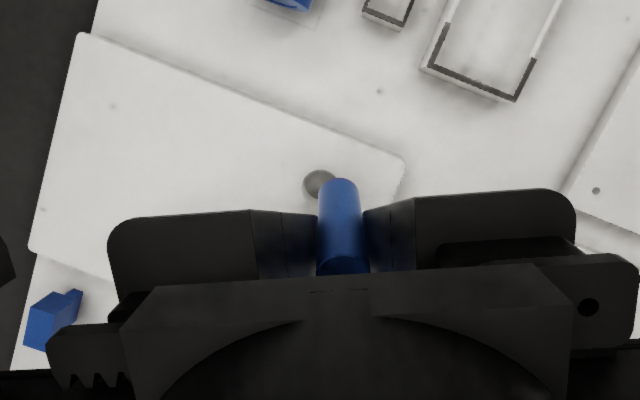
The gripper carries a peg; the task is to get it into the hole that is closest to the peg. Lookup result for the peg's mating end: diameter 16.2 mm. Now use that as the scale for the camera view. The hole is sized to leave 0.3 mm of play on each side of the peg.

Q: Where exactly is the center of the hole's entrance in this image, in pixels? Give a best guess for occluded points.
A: [320, 188]
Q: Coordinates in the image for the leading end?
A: [338, 195]
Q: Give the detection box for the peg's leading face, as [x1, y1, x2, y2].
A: [318, 177, 359, 212]
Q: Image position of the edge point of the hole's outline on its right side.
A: [339, 188]
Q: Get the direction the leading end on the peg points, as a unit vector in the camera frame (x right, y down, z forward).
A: [0.02, -0.48, 0.88]
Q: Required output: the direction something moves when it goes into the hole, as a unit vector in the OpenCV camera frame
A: [0.05, -0.24, 0.97]
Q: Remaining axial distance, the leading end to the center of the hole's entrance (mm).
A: Unclear when looking along the axis: about 10 to 30 mm. A side view would help.
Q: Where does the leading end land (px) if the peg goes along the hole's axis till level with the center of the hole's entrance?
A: [339, 184]
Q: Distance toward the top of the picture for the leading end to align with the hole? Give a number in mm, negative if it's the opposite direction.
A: -2.0
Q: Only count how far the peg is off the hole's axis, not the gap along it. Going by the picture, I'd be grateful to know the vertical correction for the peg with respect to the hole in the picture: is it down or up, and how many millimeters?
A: Down, 2.0 mm
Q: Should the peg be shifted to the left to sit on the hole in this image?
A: Yes
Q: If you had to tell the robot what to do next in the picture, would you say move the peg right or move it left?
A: I'd say move it left.
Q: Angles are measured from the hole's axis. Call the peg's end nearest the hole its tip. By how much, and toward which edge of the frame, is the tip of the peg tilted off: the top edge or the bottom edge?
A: 15.0° toward the top edge
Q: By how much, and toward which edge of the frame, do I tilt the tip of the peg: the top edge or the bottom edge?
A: 15.0° toward the bottom edge
